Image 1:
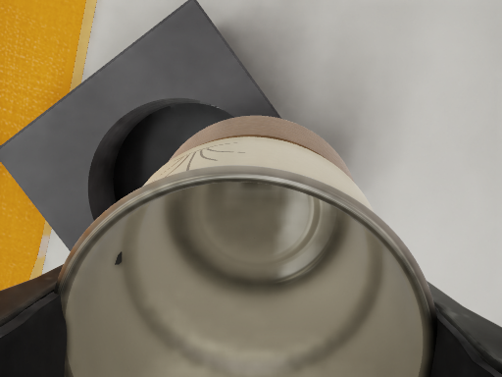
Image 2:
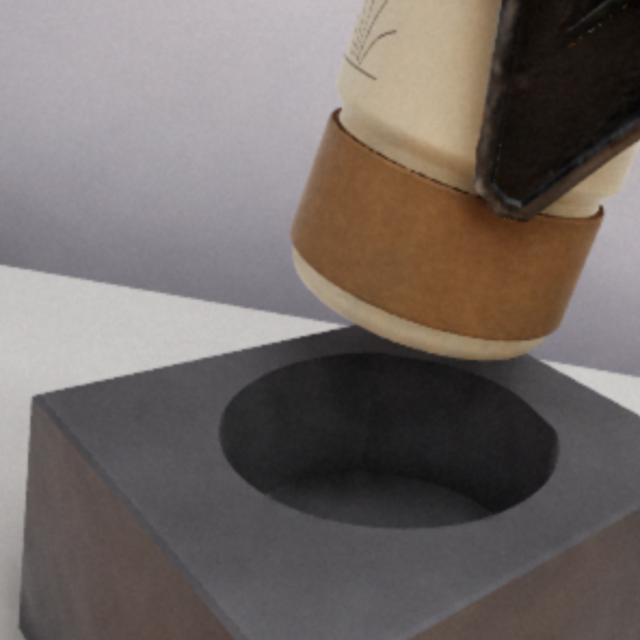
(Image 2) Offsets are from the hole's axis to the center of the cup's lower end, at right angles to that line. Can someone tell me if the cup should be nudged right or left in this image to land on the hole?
It should be nudged left.

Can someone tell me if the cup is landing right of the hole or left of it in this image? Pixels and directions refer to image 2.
It's landing right of it.

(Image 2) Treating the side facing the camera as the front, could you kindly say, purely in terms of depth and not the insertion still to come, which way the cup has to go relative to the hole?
Toward the front

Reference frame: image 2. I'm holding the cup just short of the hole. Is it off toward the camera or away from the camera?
It's off away from the camera.

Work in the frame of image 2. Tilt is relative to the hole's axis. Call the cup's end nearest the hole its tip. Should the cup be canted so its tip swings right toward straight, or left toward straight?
Right
